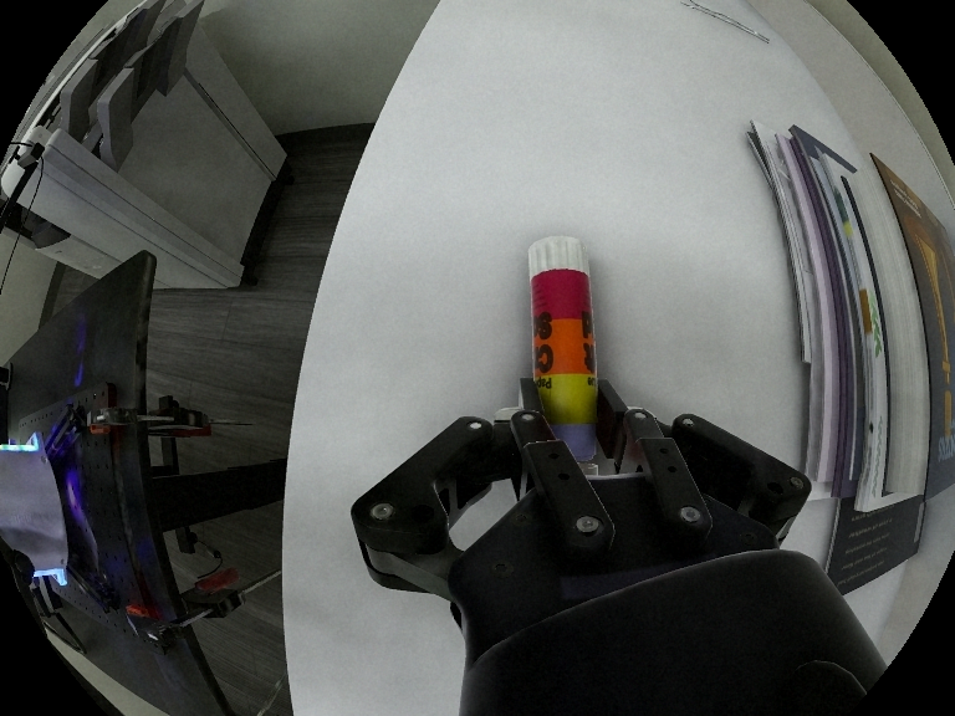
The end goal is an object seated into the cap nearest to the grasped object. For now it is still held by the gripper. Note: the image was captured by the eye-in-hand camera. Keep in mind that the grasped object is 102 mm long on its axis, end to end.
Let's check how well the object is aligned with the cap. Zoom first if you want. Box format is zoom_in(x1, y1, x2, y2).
zoom_in(430, 250, 690, 510)
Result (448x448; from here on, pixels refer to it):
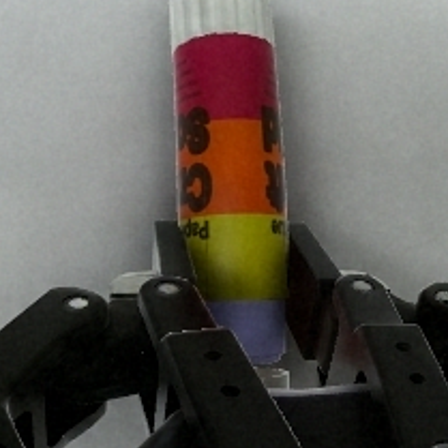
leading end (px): (234, 361)
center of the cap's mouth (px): (234, 373)
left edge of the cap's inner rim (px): (183, 373)
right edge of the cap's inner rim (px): (285, 371)
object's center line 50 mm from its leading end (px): (230, 172)
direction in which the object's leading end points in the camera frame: [-0.01, 0.98, -0.19]
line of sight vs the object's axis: 84°
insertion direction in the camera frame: [-0.01, 0.98, -0.19]
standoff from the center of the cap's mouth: 3.3 mm
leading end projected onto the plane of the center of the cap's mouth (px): (234, 373)
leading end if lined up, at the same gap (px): (234, 360)
